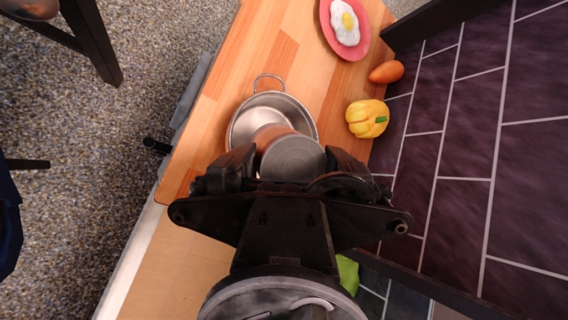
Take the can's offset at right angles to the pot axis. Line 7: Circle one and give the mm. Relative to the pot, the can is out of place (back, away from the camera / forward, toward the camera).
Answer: Forward, toward the camera, 12.5 mm
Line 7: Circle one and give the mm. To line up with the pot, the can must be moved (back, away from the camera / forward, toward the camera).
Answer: Back, away from the camera, 12.5 mm
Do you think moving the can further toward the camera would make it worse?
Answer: Yes
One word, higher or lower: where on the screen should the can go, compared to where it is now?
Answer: higher
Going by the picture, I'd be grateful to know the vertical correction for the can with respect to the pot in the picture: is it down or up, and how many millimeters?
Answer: Up, 4.3 mm
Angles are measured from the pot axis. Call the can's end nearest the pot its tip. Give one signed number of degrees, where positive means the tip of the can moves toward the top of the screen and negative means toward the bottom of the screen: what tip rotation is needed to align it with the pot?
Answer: -14.3
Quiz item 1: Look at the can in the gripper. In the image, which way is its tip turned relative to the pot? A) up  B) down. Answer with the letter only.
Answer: A
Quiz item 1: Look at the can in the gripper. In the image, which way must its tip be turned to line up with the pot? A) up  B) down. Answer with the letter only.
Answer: B
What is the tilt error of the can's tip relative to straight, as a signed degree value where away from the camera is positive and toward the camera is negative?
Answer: +17.9°
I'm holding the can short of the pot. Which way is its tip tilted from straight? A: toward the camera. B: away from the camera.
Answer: B
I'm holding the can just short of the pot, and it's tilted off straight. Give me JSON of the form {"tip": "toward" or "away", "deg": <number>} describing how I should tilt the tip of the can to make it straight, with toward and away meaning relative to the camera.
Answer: {"tip": "toward", "deg": 17.9}
